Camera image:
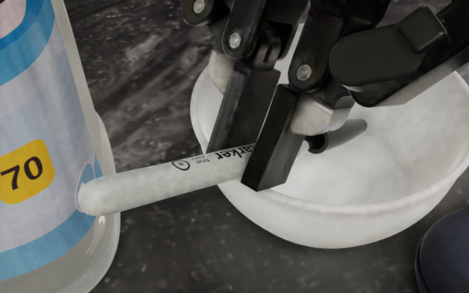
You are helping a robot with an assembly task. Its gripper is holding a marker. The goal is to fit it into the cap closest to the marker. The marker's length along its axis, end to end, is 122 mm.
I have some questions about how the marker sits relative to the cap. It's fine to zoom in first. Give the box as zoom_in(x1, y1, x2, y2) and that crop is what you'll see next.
zoom_in(260, 80, 360, 180)
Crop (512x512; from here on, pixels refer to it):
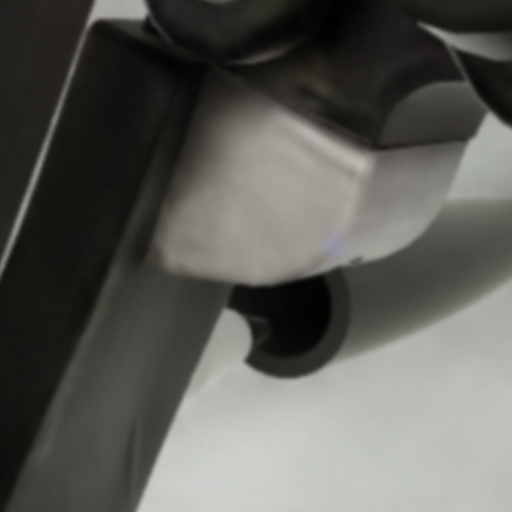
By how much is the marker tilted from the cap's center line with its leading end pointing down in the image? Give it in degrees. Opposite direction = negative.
2
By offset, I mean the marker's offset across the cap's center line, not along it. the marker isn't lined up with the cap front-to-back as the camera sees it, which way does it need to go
forward, toward the camera
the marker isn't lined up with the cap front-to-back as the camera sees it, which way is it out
back, away from the camera
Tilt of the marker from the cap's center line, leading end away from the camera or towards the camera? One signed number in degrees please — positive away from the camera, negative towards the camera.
2
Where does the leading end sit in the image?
[266, 327]
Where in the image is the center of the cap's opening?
[281, 302]
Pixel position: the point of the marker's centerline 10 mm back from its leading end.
[209, 342]
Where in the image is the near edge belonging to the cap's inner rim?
[329, 288]
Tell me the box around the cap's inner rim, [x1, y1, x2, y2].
[233, 248, 331, 357]
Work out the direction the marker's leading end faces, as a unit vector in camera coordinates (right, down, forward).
[0.59, -0.12, 0.80]
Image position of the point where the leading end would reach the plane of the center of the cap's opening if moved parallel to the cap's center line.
[271, 326]
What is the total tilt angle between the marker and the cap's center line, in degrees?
2°
